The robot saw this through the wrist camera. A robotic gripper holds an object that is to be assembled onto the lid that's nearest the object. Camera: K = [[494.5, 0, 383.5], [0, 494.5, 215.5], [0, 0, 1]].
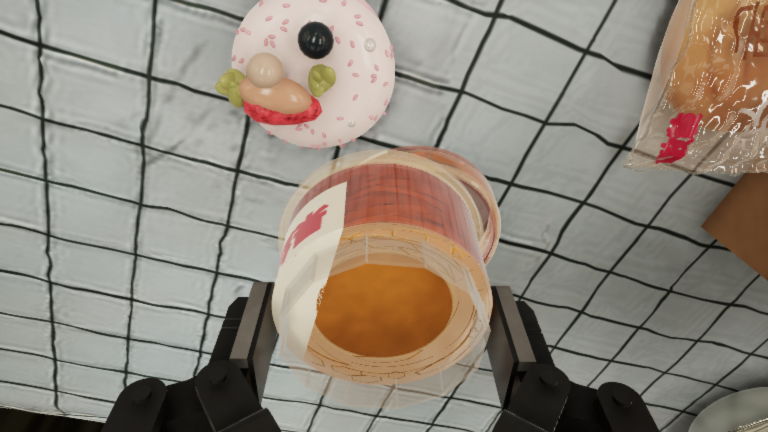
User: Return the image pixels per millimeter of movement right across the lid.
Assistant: 2.3
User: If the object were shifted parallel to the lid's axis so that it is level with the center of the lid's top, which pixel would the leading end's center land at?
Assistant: (381, 231)
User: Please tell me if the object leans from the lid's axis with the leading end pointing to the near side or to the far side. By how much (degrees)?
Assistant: Far side, 3°
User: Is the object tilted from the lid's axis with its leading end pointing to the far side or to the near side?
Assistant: Far side
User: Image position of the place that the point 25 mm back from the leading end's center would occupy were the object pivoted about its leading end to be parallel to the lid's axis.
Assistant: (382, 278)
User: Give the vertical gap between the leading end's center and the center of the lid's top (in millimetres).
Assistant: 4.4 mm
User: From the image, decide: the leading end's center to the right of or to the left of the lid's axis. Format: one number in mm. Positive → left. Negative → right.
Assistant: 14.8
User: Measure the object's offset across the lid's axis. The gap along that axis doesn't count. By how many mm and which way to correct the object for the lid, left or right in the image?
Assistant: 14.8 mm right
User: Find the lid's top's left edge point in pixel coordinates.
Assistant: (330, 245)
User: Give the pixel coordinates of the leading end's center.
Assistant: (381, 237)
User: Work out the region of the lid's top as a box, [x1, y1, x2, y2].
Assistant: [331, 164, 500, 299]
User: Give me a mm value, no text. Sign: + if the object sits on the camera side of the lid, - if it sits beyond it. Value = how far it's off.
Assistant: 5.5
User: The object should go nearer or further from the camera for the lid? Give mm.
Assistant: Further, 5.5 mm.
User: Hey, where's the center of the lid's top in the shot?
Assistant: (415, 239)
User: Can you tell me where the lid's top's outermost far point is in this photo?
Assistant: (418, 300)
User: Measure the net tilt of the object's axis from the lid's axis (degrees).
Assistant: 3°
